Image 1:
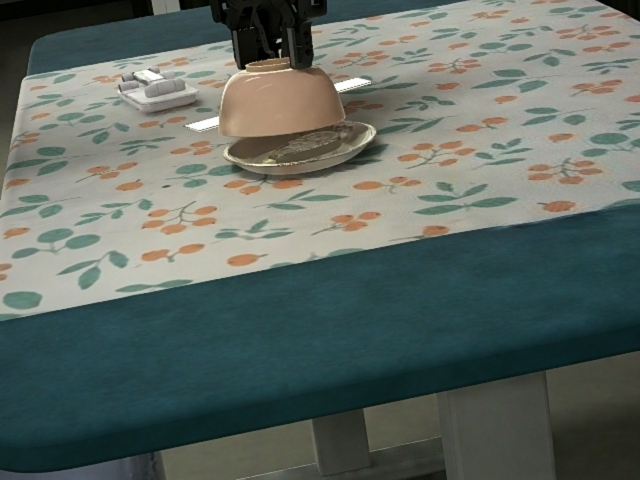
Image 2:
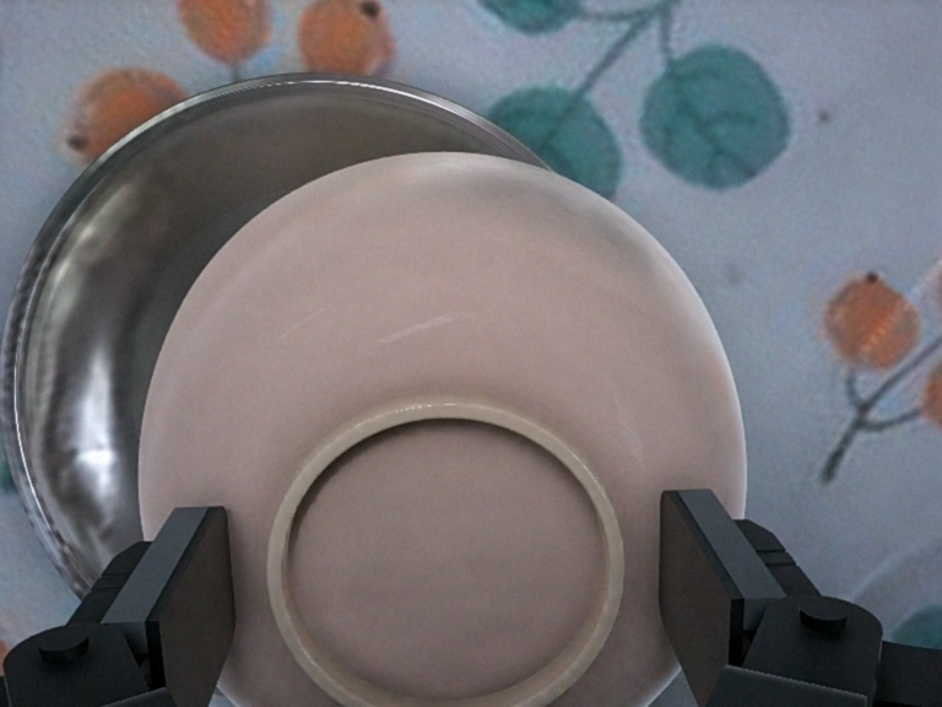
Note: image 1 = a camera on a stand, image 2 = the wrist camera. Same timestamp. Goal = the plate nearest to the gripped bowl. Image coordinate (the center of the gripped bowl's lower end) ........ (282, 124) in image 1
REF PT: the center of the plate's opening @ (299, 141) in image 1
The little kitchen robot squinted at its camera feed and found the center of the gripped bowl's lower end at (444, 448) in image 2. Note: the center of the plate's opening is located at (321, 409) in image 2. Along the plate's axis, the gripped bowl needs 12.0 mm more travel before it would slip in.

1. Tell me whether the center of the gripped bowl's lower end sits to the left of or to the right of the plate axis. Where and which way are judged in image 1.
Left

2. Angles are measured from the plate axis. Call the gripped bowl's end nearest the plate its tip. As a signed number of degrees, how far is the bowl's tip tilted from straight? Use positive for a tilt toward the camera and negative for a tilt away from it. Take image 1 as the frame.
+5.7°

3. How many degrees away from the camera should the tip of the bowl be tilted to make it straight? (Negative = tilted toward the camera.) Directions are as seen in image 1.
5.7°

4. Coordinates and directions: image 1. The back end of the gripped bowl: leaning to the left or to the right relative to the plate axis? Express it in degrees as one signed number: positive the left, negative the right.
-1.5

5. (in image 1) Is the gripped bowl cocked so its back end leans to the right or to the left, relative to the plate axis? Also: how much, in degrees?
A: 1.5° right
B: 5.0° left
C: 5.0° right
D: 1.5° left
A

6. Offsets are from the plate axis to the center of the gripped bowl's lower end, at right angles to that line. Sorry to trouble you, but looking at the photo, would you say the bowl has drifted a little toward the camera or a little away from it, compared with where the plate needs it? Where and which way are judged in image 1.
away

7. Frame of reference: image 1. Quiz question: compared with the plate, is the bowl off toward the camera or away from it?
Away from it

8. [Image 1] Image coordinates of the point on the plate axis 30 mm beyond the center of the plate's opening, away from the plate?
(295, 110)

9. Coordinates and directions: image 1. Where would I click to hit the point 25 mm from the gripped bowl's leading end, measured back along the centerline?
(278, 98)

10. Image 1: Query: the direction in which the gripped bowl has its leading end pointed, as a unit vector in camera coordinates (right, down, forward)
[0.12, 0.97, 0.23]

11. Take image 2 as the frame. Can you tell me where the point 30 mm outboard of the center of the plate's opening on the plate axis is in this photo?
(293, 440)

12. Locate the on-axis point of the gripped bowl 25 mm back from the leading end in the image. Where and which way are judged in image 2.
(445, 492)

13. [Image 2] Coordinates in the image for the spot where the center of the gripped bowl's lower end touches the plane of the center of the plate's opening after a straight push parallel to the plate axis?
(447, 435)

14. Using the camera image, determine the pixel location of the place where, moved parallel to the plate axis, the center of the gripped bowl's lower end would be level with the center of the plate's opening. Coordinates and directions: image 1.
(283, 137)
